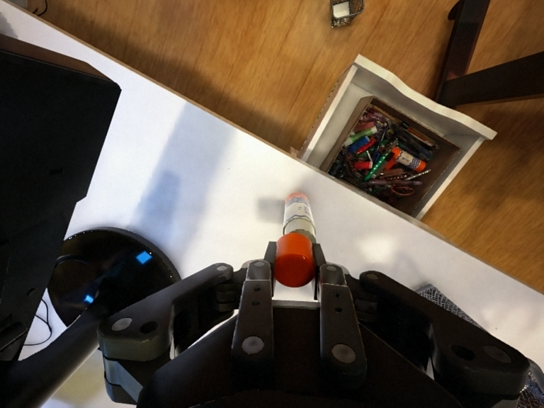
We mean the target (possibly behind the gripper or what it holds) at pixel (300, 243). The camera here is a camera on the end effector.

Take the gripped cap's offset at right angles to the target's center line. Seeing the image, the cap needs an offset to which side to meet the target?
The right
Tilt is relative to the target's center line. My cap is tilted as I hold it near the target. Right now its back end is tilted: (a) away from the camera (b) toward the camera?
a
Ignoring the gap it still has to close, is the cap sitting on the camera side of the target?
No
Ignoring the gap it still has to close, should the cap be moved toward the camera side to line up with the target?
Yes
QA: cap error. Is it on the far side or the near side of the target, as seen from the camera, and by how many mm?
Far side, 1.7 mm
